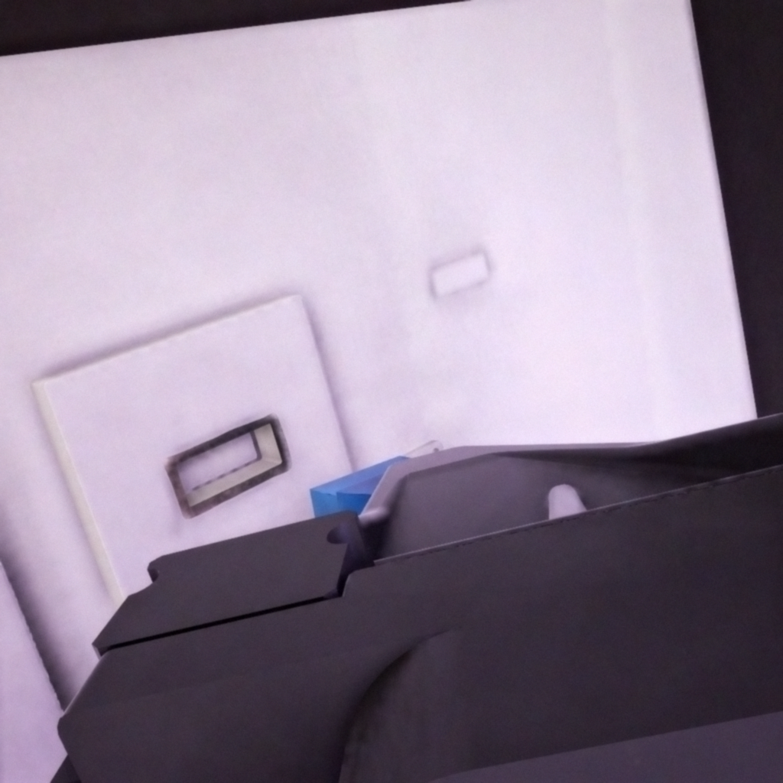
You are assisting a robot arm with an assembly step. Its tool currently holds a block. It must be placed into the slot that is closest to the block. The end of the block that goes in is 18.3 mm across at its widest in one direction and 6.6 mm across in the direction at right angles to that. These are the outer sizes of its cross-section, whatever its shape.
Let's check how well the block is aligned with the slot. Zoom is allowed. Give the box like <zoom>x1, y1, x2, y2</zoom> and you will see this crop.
<zoom>90, 340, 410, 660</zoom>
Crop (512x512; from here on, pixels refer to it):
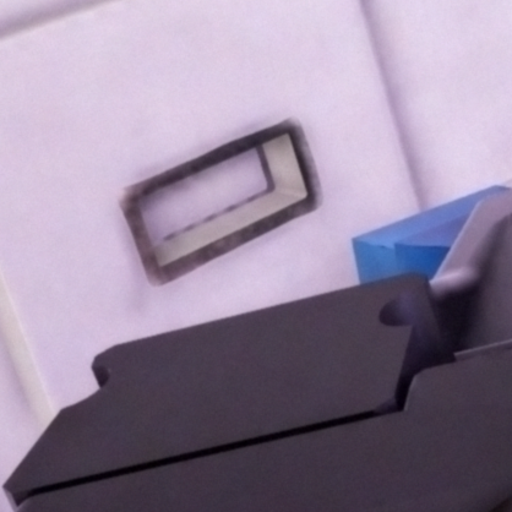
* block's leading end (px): [431, 241]
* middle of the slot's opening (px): [227, 198]
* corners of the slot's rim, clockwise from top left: [135, 199], [290, 130], [312, 197], [160, 270]
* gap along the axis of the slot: 26.9 mm
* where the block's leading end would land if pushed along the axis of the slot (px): [299, 211]

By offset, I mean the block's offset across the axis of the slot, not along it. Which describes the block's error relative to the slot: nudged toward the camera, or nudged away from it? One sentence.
It's nudged away from the camera.

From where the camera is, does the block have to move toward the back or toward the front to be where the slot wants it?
front

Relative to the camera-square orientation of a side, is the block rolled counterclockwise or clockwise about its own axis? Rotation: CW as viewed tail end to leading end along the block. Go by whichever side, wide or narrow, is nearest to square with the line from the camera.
counterclockwise

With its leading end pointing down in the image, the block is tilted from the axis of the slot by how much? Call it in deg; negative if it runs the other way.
0

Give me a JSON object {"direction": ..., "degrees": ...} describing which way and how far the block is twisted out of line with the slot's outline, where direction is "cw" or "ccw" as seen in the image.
{"direction": "cw", "degrees": 7}

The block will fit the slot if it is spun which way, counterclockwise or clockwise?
counterclockwise
